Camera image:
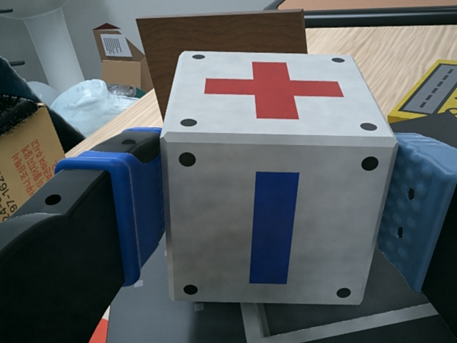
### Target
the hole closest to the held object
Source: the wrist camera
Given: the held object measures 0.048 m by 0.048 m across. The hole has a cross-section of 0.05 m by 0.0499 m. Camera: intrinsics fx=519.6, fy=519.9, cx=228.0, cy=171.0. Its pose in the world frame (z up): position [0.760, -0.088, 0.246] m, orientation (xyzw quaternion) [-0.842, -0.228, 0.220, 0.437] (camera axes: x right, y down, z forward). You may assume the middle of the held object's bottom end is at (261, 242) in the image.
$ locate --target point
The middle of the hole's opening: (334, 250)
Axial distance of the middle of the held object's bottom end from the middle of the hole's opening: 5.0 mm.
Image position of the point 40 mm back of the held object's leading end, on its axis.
(270, 117)
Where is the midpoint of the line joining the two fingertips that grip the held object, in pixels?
(270, 151)
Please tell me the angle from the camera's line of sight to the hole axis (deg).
48°
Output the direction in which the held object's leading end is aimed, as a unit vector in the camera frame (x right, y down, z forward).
[-0.02, 0.84, 0.55]
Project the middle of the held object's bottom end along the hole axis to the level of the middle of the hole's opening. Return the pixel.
(263, 255)
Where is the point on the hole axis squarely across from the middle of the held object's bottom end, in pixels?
(333, 236)
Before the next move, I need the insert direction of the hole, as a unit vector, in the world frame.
[0.00, 0.00, -1.00]
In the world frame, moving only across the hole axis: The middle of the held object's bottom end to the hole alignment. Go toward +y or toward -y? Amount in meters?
+y, 0.0105 m
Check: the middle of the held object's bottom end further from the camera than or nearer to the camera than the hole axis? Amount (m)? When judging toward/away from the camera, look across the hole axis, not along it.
Further, 0.0011 m
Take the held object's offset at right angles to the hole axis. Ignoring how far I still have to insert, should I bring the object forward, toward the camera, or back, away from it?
I should bring it forward.
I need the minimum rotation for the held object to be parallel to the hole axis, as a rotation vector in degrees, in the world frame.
[5, -10, 0]
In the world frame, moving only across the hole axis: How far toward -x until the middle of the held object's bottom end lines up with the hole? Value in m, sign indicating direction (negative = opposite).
-0.0173
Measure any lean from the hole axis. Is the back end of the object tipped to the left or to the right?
right
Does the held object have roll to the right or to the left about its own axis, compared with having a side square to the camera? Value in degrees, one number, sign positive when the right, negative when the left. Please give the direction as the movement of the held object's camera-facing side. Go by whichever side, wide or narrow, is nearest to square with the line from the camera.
5
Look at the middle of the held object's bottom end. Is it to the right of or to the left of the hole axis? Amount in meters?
Left, 0.0202 m
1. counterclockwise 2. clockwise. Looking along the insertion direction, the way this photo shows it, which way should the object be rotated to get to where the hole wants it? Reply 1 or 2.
1
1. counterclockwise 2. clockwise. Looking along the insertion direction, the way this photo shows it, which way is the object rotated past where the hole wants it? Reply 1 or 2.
2
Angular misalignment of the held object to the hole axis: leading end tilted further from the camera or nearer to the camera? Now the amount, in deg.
Further, 1°
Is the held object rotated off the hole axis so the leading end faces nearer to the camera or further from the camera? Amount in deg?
Further, 1°
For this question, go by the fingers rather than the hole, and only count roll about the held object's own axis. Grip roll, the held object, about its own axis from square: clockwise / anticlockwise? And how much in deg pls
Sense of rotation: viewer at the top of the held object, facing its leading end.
Anticlockwise, 1°
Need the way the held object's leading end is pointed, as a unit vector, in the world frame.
[-0.17, -0.09, -0.98]
